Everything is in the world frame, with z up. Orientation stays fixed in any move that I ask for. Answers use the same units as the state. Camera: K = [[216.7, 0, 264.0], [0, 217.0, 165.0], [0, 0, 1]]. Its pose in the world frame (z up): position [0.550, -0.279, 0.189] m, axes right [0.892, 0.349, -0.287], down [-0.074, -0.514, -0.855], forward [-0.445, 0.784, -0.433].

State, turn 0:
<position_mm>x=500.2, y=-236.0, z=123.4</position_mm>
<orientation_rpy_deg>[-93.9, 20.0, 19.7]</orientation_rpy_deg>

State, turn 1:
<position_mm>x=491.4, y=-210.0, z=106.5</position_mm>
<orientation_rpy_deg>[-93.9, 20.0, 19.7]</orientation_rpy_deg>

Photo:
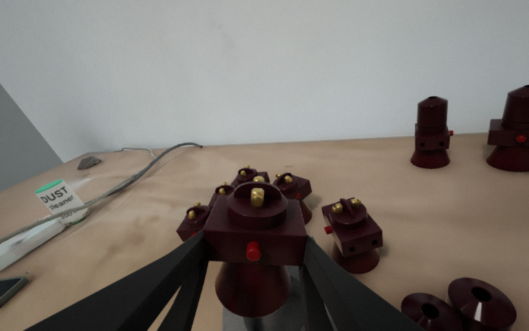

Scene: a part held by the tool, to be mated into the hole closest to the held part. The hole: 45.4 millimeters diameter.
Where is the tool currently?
x=491.4, y=-210.0, z=106.5
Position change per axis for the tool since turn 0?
x=-8.8, y=26.0, z=-16.9
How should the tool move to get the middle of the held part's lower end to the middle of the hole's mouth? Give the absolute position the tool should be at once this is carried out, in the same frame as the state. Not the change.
x=493.6, y=-204.2, z=72.7
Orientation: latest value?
[-93.9, 20.0, 19.7]
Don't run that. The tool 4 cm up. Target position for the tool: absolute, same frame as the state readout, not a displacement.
x=491.4, y=-210.0, z=146.5
